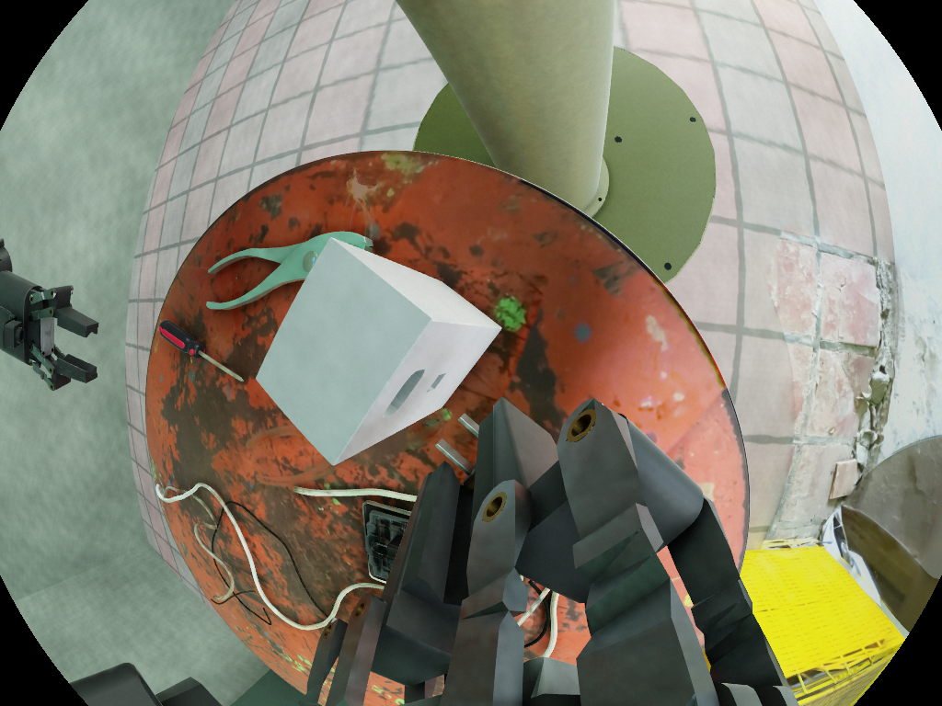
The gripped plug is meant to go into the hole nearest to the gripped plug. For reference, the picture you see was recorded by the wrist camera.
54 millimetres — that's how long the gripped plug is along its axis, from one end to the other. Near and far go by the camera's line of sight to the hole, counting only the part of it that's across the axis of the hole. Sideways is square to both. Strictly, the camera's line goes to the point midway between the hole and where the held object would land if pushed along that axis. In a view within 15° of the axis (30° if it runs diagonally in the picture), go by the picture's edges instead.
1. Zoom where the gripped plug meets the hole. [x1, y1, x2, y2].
[360, 360, 490, 490]
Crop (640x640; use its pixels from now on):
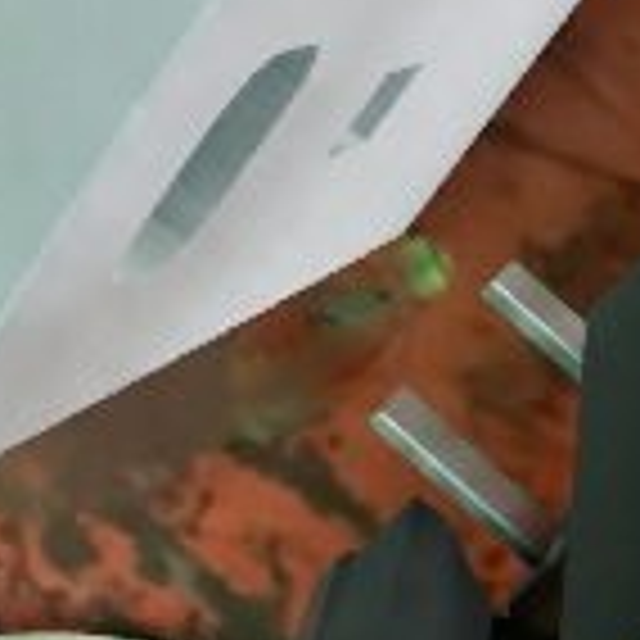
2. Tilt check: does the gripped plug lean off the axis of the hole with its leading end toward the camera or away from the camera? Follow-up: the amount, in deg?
toward, 4°
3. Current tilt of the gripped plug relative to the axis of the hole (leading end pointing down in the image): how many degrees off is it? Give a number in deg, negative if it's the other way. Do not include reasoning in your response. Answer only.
-2
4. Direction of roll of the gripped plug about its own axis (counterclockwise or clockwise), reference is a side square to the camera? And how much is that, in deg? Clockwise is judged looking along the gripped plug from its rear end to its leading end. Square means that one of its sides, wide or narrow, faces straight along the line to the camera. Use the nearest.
counterclockwise, 23°
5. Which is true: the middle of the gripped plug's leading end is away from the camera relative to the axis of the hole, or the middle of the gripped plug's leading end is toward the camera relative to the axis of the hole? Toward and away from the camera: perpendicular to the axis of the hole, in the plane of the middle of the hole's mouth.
toward
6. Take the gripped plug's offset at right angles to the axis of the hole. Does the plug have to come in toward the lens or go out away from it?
out
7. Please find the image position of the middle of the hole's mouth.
(216, 165)
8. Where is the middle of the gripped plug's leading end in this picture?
(440, 340)
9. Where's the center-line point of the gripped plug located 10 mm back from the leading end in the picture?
(544, 433)
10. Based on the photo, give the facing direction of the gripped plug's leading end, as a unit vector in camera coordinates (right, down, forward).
[-0.75, -0.65, 0.12]
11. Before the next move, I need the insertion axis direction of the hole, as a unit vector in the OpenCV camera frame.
[-0.76, -0.62, 0.18]
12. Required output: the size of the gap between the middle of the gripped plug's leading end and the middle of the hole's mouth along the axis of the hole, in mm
21.3 mm
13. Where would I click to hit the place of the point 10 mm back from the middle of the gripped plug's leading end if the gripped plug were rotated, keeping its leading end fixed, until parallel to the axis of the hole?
(547, 431)
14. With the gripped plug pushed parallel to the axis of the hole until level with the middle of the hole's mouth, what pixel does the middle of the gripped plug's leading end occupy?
(221, 148)
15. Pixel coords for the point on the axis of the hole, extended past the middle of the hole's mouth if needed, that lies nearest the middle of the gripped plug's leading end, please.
(431, 354)
